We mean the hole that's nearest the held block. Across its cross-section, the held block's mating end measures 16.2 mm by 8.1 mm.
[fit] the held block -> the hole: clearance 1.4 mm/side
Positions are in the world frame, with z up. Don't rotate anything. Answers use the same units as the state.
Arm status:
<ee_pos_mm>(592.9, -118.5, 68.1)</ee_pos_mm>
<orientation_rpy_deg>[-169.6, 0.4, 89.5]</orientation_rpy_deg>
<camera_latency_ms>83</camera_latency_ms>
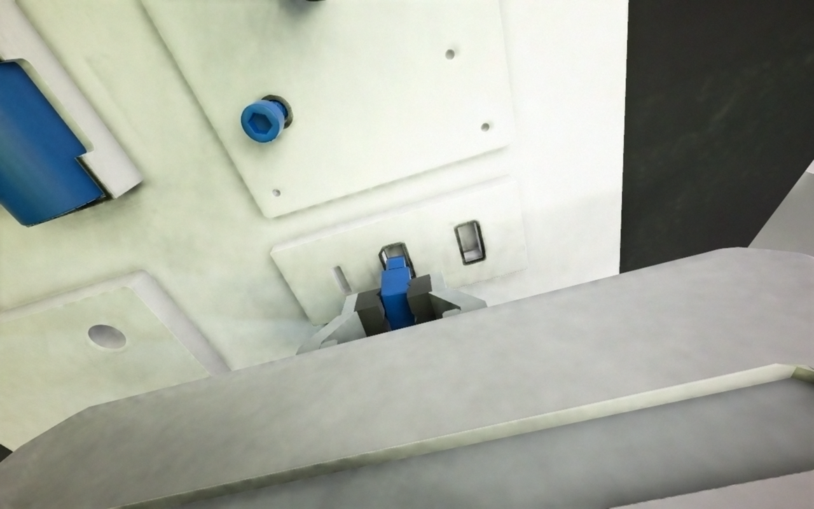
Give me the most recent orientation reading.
[-169.6, 0.4, 89.5]
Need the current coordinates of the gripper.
(592.9, -118.5, 68.1)
